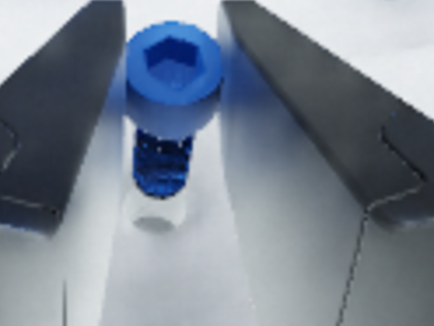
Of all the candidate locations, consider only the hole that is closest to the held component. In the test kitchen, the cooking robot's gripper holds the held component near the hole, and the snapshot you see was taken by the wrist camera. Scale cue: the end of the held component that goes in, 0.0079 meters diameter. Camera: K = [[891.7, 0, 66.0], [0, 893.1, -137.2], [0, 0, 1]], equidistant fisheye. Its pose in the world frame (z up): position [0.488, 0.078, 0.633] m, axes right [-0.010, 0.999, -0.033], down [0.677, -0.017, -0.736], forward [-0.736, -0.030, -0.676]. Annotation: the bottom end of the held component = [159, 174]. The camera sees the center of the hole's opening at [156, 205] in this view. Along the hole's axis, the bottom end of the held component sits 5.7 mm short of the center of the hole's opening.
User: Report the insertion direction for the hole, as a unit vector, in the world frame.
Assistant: [0.00, 0.00, -1.00]

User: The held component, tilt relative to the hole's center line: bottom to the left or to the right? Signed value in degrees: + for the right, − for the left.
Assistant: 0

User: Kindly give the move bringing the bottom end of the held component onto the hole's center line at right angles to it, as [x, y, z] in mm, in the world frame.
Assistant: [2.1, -0.3, 0.0]

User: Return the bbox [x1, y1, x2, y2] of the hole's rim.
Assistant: [125, 177, 186, 233]

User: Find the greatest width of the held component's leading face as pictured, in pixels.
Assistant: 56 px

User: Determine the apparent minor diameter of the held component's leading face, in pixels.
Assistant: 48 px

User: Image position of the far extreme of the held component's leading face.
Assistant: [162, 150]

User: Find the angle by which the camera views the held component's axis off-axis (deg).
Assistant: 29 degrees

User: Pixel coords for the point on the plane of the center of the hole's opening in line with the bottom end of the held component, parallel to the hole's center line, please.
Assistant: [157, 192]
